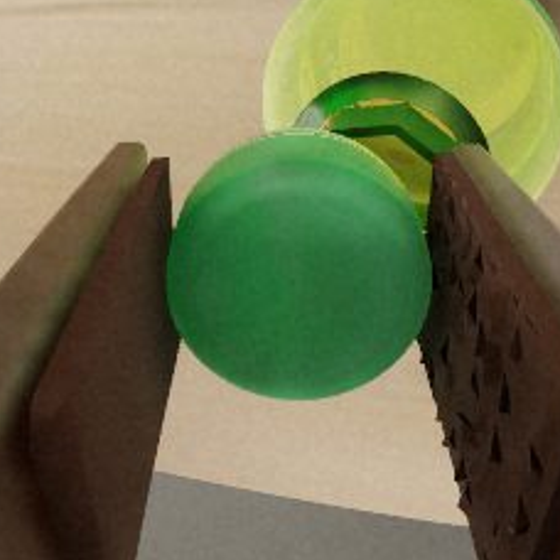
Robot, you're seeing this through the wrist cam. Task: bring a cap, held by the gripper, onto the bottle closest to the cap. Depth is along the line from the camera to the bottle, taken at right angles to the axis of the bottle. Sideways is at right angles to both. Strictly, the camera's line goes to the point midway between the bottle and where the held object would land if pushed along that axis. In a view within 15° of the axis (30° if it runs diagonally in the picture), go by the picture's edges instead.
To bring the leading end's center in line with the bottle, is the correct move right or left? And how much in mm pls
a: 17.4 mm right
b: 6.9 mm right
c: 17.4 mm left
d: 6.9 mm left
b
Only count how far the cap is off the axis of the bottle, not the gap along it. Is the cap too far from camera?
Yes
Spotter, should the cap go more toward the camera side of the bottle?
Yes
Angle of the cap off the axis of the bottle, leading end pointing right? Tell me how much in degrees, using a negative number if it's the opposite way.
-12
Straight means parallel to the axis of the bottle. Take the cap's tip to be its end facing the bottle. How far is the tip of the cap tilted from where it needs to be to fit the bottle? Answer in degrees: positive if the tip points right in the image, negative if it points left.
-12°
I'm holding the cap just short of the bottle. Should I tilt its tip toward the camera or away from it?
Toward the camera.
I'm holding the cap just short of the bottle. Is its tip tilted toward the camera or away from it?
Away from the camera.
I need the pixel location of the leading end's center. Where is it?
[298, 240]
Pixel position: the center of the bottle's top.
[373, 208]
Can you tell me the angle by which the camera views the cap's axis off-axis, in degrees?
23°
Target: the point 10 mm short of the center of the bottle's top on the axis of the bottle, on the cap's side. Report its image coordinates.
[361, 238]
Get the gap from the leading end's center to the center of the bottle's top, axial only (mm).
11.2 mm
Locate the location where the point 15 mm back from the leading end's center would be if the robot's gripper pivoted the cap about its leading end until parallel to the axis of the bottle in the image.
[264, 297]
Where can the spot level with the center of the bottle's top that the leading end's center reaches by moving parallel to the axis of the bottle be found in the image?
[318, 206]
